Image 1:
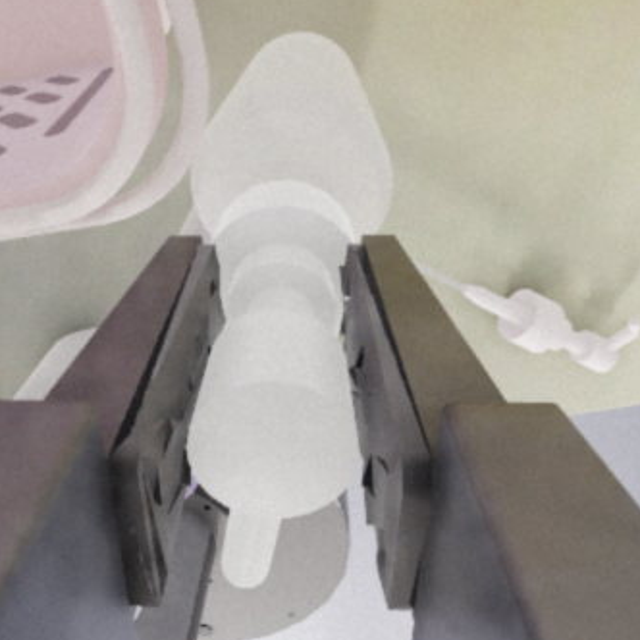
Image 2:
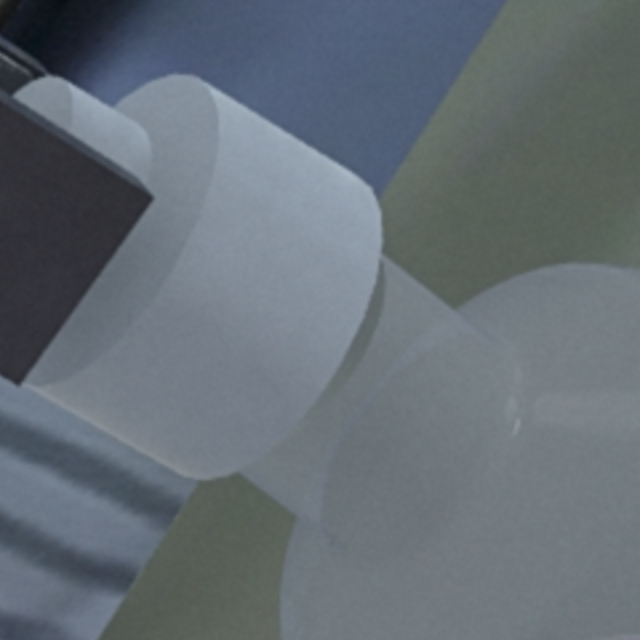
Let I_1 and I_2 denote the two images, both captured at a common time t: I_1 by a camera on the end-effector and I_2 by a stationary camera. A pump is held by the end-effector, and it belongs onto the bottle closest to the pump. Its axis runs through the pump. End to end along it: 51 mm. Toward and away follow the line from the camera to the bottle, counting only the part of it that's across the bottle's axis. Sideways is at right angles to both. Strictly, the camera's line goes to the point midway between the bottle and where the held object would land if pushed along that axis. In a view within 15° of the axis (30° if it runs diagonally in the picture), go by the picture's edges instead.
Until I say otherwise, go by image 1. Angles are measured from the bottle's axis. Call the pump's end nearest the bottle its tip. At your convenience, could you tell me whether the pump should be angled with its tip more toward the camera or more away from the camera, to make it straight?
Toward

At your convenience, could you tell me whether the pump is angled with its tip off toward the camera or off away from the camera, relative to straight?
Away

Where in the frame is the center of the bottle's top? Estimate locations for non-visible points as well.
(288, 209)

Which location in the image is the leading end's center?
(284, 246)

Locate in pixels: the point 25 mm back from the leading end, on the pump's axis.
(279, 320)

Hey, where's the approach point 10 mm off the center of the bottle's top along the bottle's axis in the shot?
(285, 231)

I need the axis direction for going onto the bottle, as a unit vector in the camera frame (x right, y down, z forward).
[0.06, -0.45, 0.89]

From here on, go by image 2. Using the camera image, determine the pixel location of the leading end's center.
(273, 328)

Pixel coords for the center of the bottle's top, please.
(415, 444)

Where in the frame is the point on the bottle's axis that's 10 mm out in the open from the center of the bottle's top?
(322, 373)

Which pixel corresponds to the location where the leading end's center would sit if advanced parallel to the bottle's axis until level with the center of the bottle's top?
(418, 439)

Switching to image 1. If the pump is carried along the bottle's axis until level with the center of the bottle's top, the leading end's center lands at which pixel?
(288, 211)
